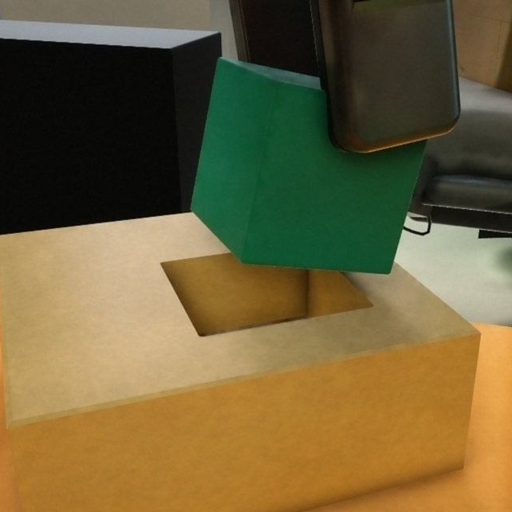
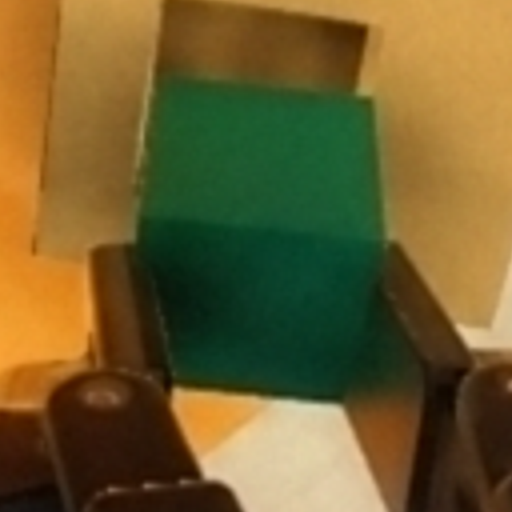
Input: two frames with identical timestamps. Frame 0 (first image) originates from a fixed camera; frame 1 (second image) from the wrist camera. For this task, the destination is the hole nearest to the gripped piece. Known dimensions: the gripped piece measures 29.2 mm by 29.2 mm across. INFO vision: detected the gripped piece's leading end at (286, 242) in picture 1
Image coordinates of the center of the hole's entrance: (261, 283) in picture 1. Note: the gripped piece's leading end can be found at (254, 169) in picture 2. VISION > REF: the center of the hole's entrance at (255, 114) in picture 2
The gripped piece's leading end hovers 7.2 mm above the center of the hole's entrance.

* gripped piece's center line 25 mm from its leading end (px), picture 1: (317, 107)
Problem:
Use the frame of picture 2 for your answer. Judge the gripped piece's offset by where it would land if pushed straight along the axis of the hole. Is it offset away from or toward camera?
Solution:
Away
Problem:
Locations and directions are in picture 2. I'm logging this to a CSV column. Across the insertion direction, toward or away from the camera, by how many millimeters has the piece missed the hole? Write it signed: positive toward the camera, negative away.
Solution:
-5
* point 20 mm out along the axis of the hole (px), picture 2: (253, 171)
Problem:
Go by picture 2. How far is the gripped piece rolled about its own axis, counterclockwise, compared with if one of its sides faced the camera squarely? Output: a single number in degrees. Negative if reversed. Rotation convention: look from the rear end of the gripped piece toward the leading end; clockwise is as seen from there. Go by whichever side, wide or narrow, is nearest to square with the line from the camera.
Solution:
-5
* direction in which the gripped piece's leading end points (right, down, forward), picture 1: [-0.22, 0.92, 0.32]
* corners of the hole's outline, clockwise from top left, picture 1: (159, 262), (308, 241), (375, 306), (199, 337)
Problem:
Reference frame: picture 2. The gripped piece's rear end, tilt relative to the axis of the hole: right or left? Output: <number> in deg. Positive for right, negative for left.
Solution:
0
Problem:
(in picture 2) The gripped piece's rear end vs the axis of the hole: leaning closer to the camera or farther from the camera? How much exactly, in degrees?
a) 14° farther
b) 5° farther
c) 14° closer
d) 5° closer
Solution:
a
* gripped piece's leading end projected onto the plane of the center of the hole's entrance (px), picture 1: (286, 277)
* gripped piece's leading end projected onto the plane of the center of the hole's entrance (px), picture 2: (255, 149)
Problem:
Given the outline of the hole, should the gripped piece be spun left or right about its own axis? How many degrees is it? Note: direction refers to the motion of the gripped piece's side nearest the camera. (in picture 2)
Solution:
right, 3°
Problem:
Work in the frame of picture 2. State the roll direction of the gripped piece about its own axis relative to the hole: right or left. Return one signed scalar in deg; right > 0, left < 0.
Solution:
-3
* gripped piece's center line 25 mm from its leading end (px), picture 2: (249, 294)
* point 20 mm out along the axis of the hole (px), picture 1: (259, 180)
